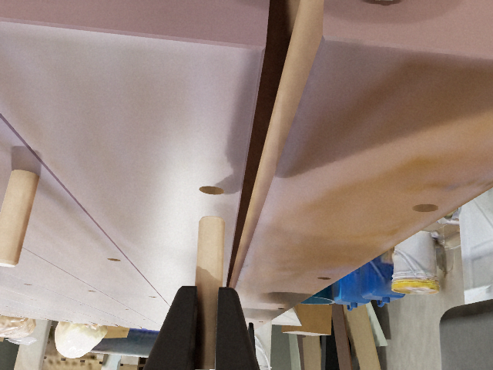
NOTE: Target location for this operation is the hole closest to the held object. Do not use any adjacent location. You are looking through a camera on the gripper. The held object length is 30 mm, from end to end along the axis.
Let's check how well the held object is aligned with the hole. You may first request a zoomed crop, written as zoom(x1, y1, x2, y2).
zoom(110, 160, 320, 370)
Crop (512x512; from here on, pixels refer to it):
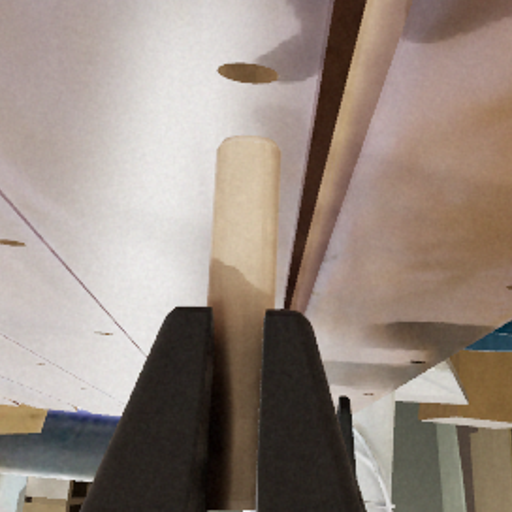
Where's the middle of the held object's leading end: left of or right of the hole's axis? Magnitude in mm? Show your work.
Leading end at (249, 143), hole at (248, 73)
Gap along the axis ≈ 5.4 mm
Pushed straight in, it lands at (256, 85)
Its miss has a component of 9.3 px right
Scale that way ≈ 11.39 px/mm
Offset = 9.3 / 11.39 = 0.8 mm
Answer: 0.8 mm right
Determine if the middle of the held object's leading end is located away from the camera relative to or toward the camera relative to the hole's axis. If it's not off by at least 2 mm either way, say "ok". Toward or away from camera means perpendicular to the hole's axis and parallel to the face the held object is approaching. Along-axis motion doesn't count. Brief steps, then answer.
Leading end at (249, 143), hole at (248, 73)
Gap along the axis ≈ 5.4 mm
Pushed straight in, it lands at (256, 85)
Its miss has a component of 10.5 px away from the camera
Scale that way ≈ 3.65 px/mm
Offset = 10.5 / 3.65 = 2.9 mm
Answer: away
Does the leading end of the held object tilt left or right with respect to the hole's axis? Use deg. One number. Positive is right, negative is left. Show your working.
Leading end at (249, 143)
30 mm back along its center line: (230, 510)
If it were straight, that would be at (206, 508)
The difference has a component of 24.0 px right
At about 12.75 px/mm, that's 24.0 / 12.75 = 1.9 mm
Its back end leans asin(1.9 / 30) = 4° that way, so its leading end points left
Answer: -4
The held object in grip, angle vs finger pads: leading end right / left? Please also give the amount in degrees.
0 degrees
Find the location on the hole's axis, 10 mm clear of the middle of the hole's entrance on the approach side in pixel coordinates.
(234, 185)
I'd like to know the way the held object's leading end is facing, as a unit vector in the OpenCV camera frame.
[0.02, -0.93, 0.36]
